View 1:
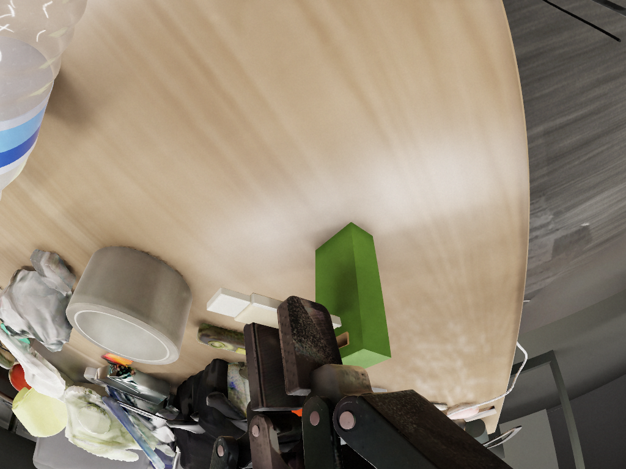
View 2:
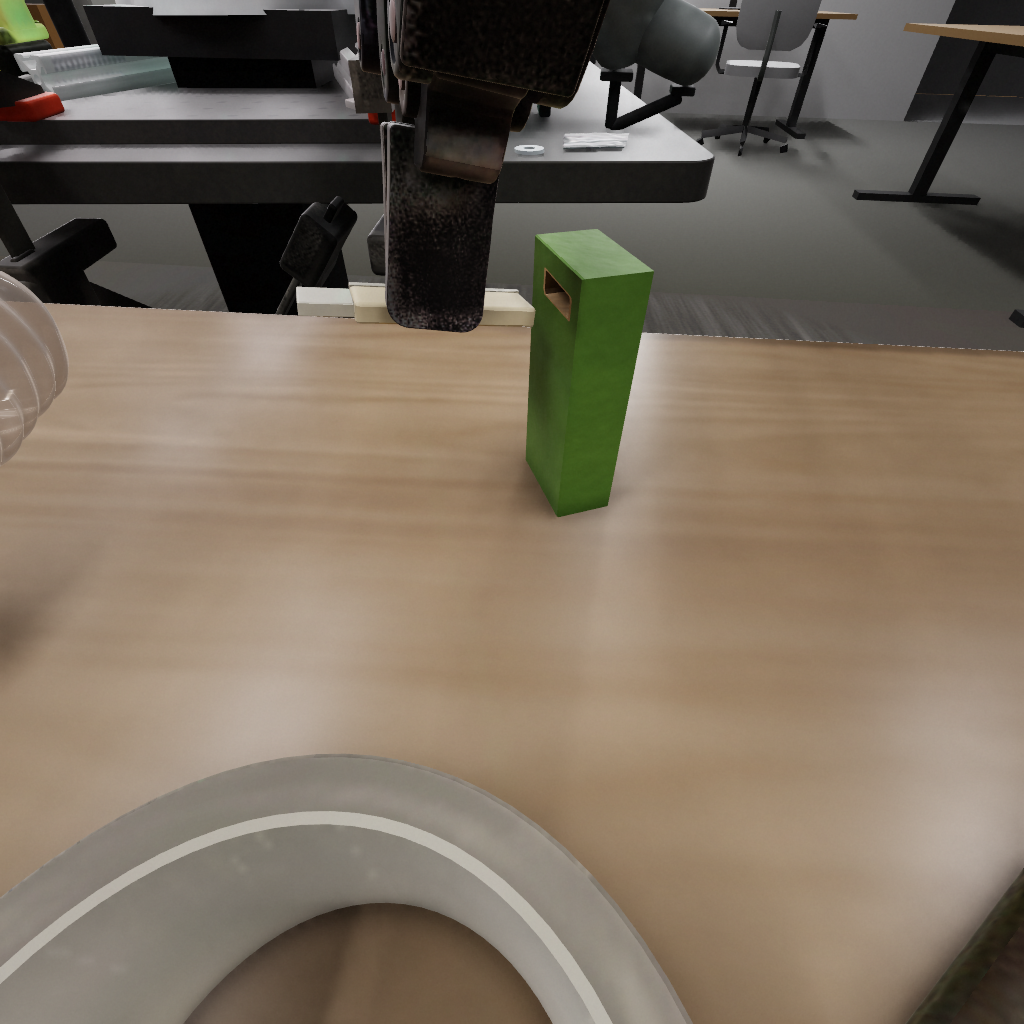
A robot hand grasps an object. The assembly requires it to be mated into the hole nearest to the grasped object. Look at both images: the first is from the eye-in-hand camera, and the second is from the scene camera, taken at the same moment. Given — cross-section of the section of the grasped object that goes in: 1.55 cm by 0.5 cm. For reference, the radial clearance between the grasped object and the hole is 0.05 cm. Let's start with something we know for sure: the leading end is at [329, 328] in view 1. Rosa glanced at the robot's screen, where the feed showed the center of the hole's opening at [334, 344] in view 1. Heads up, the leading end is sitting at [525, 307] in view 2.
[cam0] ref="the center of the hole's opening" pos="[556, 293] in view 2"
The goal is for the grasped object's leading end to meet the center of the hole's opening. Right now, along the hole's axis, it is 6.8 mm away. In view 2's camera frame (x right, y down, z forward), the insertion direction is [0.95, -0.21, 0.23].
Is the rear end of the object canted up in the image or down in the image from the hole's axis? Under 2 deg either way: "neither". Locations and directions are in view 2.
Up
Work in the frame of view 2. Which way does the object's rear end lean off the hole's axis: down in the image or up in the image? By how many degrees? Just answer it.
Up, 8 deg
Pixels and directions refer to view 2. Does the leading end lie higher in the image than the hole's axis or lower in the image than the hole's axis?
Lower
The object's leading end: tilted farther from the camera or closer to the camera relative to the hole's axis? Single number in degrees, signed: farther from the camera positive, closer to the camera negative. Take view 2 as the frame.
3
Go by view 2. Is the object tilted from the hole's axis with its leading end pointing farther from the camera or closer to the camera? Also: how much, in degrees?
Farther, 3 deg
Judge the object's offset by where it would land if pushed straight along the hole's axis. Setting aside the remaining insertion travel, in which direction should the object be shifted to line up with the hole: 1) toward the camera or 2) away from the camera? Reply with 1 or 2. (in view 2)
1
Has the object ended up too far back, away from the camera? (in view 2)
Yes
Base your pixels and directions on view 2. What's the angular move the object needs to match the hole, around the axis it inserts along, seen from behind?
6 degrees clockwise
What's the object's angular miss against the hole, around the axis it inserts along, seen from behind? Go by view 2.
6 degrees counterclockwise
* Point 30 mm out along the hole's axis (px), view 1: [280, 324]
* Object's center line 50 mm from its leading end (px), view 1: [227, 303]
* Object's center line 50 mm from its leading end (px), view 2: [323, 301]
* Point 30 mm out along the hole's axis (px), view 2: [440, 308]
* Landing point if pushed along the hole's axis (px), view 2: [549, 304]
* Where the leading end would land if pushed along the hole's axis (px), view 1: [340, 332]
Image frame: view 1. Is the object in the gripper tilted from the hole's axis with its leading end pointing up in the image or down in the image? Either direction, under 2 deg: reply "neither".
Up
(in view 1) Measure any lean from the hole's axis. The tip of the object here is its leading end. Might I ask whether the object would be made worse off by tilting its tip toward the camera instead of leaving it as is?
No
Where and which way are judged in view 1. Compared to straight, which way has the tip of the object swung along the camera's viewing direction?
Away from the camera
